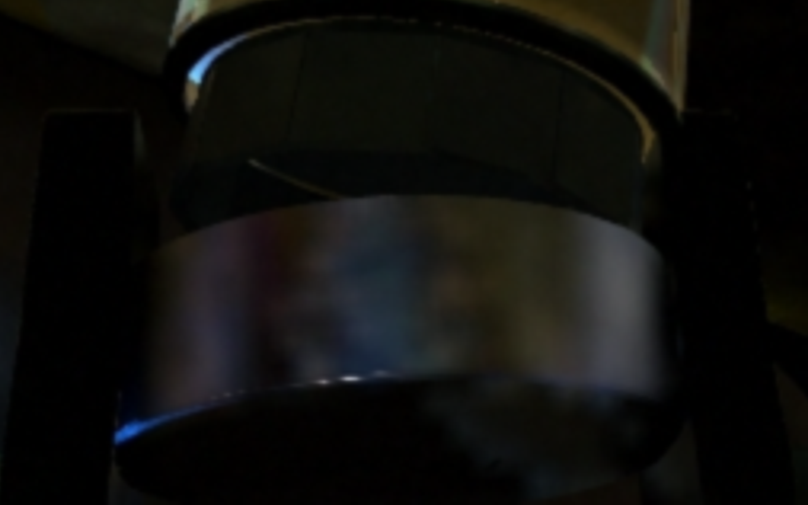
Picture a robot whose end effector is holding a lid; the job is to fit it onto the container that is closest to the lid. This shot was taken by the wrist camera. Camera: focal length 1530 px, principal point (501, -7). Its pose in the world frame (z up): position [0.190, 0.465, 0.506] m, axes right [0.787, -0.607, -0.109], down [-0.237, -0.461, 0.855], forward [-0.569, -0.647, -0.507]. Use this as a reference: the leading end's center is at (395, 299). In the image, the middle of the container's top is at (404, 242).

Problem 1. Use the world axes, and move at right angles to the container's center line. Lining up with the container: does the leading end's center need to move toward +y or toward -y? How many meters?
+y, 0.0014 m
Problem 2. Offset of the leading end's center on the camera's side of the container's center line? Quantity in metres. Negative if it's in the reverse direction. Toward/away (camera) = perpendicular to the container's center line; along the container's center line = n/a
-0.0019
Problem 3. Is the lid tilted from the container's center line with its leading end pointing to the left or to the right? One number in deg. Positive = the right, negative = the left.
-10
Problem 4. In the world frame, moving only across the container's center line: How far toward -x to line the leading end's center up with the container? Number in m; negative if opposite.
-0.0013
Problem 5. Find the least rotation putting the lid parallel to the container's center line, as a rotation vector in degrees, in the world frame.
[-7, -7, 0]
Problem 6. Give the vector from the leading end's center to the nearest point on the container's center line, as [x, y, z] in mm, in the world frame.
[1.3, 1.4, 0.0]
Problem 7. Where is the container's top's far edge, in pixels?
(393, 316)
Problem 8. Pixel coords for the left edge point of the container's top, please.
(169, 208)
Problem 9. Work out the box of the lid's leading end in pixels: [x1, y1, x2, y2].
[114, 193, 669, 377]
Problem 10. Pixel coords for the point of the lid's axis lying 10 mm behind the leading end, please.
(399, 426)
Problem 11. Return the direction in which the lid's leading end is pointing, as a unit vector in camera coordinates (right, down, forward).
[-0.06, -0.87, 0.50]
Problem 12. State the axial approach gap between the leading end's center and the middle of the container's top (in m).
0.0041 m
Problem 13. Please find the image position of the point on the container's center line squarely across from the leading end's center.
(396, 291)
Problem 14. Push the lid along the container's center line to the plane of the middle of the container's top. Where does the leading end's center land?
(403, 251)
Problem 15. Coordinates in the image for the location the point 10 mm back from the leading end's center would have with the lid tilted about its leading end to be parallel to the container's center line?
(377, 425)
